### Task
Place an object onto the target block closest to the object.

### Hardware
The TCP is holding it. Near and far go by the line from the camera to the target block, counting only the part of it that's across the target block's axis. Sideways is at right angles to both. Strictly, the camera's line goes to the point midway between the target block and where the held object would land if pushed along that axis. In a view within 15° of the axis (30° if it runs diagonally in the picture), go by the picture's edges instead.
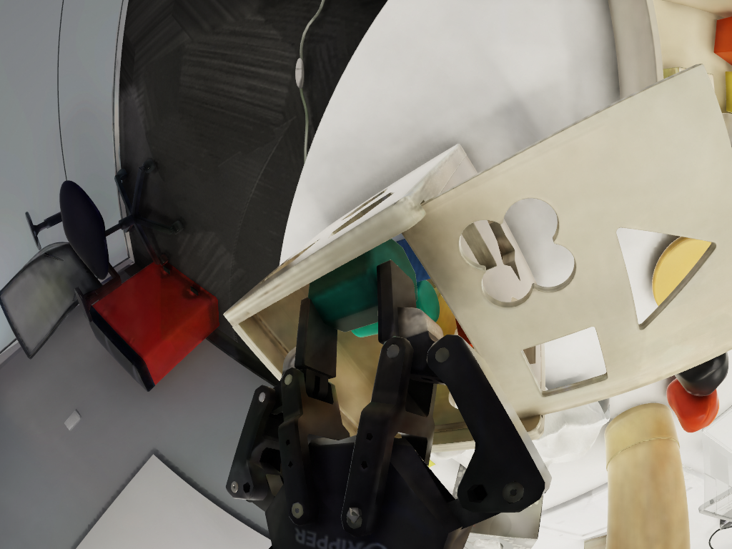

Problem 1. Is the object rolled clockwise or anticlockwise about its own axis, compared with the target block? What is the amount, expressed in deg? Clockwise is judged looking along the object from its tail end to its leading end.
8.4° anticlockwise
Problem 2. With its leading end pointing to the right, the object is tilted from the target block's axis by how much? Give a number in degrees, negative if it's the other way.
9.7
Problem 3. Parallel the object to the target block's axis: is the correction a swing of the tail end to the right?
yes
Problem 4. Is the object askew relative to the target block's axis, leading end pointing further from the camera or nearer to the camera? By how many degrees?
5.7° further
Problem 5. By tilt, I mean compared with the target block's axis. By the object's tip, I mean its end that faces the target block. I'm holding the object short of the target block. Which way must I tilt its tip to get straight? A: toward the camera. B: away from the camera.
A
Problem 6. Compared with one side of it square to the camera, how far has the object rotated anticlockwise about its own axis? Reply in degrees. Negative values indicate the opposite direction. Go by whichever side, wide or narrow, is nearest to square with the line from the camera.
-10.7
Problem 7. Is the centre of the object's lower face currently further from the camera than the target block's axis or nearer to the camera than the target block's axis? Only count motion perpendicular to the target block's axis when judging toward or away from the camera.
nearer
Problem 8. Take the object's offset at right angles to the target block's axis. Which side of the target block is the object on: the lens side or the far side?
the lens side
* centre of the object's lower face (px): [379, 273]
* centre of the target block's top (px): [401, 263]
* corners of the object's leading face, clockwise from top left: [345, 270], [401, 243], [417, 276], [360, 298]
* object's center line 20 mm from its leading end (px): [362, 285]
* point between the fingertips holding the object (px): [355, 287]
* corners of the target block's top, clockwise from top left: [371, 248], [413, 236], [431, 279], [390, 288]
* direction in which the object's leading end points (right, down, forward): [0.48, -0.32, 0.82]
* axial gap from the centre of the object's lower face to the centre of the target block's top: 23 mm
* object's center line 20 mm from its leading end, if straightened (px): [365, 292]
